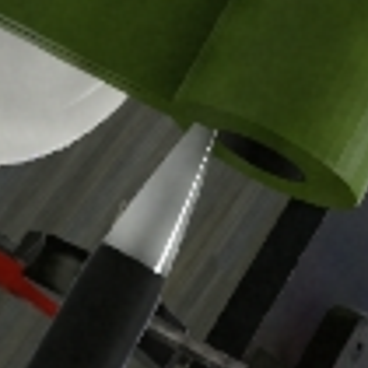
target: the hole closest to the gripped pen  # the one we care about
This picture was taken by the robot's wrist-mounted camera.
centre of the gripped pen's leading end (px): [206, 129]
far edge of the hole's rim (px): [254, 165]
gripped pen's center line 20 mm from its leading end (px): [129, 267]
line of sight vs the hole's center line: 76°
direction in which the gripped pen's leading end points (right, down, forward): [0.50, -0.86, 0.13]
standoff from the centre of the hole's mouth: 1.7 mm
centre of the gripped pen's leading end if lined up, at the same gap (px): [254, 167]
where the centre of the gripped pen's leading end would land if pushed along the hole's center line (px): [212, 118]
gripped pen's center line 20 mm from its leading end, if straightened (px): [129, 266]

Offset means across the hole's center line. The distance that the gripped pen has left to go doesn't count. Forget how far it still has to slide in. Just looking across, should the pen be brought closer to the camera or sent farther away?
farther away

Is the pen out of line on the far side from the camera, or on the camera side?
On the camera side, 5.8 mm.

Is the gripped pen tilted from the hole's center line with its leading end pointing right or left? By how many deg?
0°

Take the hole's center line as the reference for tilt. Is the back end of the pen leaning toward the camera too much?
No

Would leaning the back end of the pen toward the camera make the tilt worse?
No
